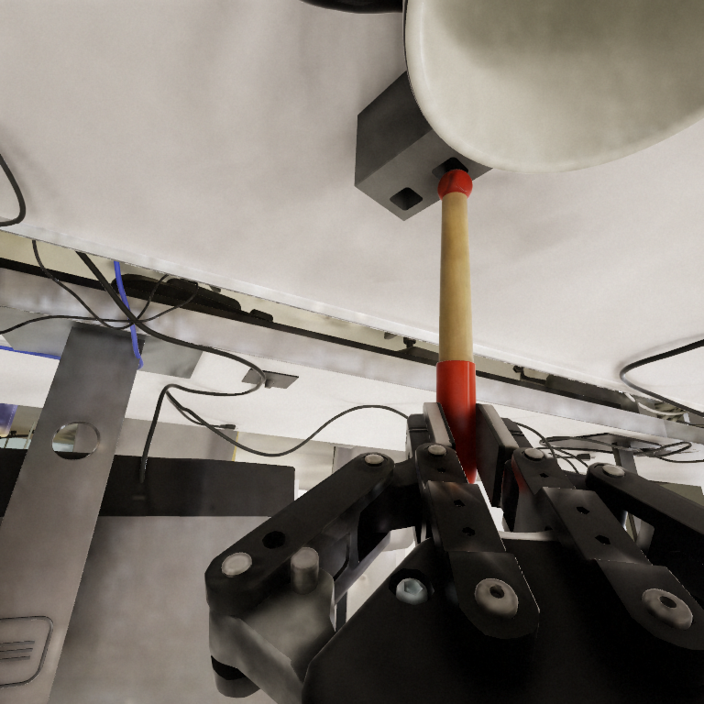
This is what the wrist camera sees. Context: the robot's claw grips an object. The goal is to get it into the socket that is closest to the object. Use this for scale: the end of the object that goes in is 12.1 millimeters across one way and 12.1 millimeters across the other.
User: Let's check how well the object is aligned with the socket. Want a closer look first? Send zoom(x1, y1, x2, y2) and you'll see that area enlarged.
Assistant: zoom(390, 140, 510, 260)
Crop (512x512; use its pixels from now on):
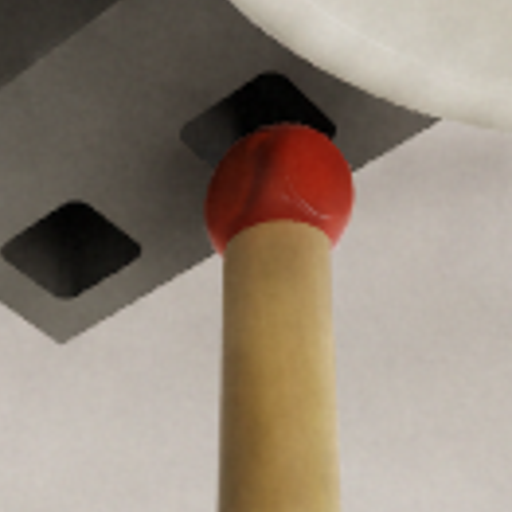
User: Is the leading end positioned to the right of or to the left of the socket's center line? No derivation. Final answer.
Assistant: right
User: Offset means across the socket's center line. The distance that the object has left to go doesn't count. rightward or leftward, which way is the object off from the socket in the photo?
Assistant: rightward
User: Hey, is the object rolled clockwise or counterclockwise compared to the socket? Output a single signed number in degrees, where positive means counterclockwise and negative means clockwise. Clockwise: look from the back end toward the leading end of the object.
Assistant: 13.8
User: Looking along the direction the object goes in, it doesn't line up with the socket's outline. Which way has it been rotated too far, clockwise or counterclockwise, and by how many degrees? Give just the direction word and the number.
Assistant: counterclockwise 13.8
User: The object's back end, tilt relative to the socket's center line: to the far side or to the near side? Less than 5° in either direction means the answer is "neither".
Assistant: far side
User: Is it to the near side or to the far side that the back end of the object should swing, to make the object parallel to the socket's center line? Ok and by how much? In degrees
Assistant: 8.3° to the near side
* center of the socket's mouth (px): (257, 132)
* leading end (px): (278, 148)
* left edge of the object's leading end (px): (222, 154)
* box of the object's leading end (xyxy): [222, 112, 335, 181]
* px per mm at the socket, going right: 9.8
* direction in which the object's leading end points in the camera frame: [0.05, -0.98, 0.21]
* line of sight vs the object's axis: 55.2°
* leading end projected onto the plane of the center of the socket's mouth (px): (277, 130)
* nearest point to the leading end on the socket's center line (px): (258, 150)
